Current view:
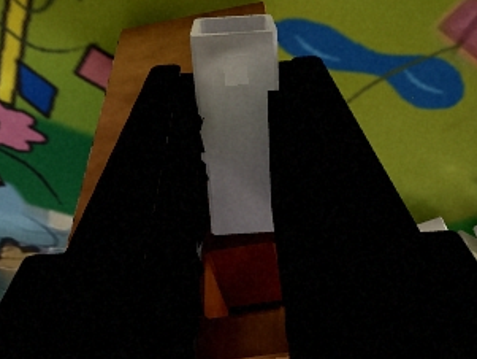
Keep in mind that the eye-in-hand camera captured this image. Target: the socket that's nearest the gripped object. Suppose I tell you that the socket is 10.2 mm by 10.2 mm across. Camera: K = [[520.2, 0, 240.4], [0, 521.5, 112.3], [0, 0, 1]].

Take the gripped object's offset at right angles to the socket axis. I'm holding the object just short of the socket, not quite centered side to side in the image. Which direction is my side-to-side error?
Rightward.

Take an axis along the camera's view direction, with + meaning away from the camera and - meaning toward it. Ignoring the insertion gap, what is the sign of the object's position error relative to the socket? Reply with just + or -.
+

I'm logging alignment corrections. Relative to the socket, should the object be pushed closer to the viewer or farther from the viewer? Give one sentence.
It should be pushed closer to the viewer.

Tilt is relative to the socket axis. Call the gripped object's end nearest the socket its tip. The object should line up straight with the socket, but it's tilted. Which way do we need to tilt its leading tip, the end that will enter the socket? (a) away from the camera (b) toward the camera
a

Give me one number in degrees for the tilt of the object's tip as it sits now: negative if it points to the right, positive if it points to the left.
+12°

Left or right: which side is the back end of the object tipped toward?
Right
